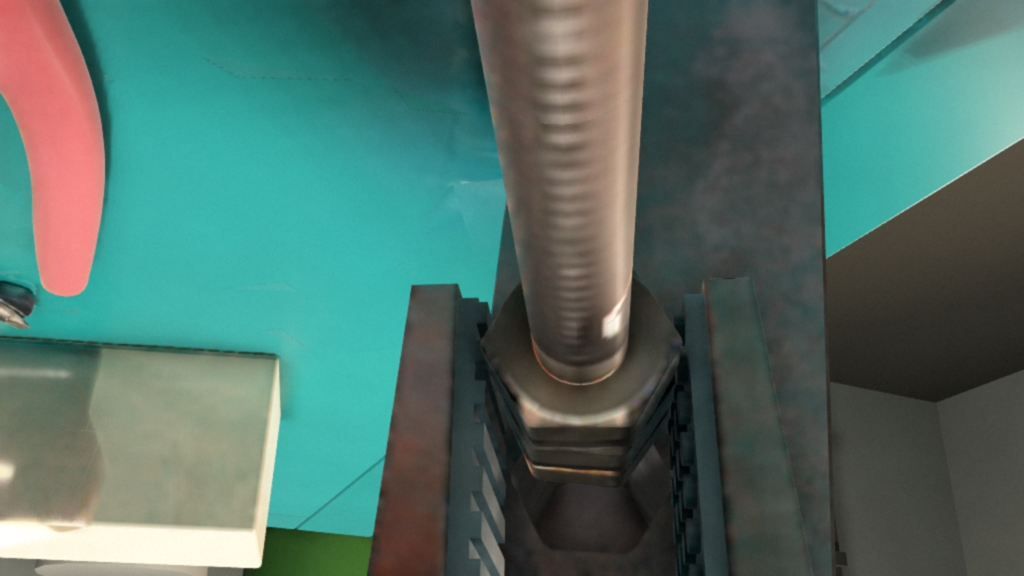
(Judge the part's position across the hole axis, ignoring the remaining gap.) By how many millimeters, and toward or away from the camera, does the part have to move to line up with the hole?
3.4 mm toward the camera.
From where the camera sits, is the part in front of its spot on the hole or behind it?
behind
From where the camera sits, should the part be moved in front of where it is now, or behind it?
in front
